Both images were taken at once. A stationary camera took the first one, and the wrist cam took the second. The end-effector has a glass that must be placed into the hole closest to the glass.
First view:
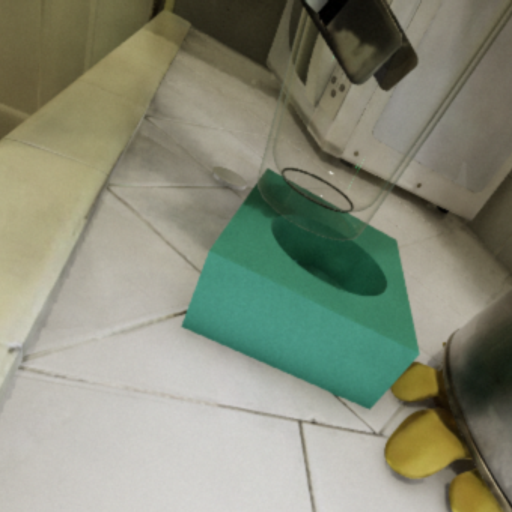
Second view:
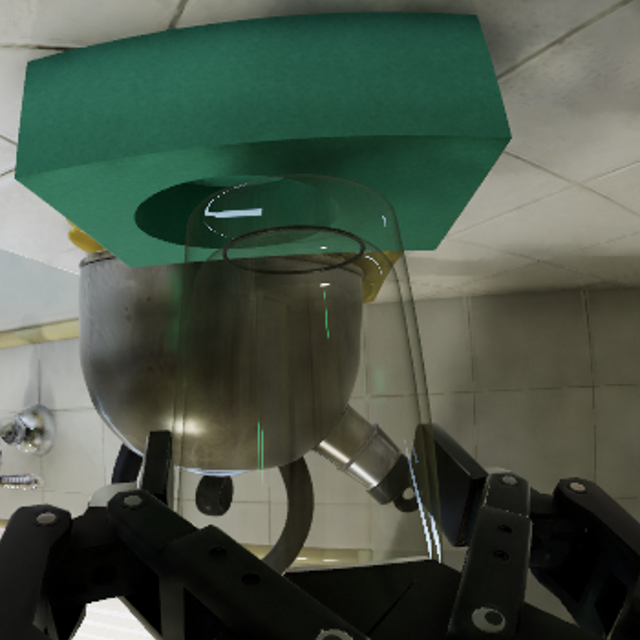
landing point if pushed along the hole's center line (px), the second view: (289, 191)
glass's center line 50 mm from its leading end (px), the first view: (352, 117)
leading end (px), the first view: (308, 210)
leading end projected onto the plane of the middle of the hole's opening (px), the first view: (302, 223)
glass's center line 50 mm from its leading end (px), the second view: (300, 376)
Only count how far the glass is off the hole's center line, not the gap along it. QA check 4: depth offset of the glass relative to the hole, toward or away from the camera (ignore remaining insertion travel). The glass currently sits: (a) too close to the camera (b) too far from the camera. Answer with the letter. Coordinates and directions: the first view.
b
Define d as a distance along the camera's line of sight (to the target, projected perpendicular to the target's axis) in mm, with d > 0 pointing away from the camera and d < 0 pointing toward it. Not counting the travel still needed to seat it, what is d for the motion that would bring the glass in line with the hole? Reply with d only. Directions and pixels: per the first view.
-17
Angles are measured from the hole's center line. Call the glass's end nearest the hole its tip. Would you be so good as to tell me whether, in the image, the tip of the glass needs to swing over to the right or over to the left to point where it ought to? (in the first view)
It needs to swing 1.7° over to the left.
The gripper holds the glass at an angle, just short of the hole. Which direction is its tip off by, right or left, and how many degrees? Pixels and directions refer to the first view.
Right, 1.7 degrees
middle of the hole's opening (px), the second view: (236, 218)
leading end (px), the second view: (290, 214)
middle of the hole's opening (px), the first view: (331, 253)
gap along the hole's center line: 8 mm
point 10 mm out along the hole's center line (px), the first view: (340, 237)
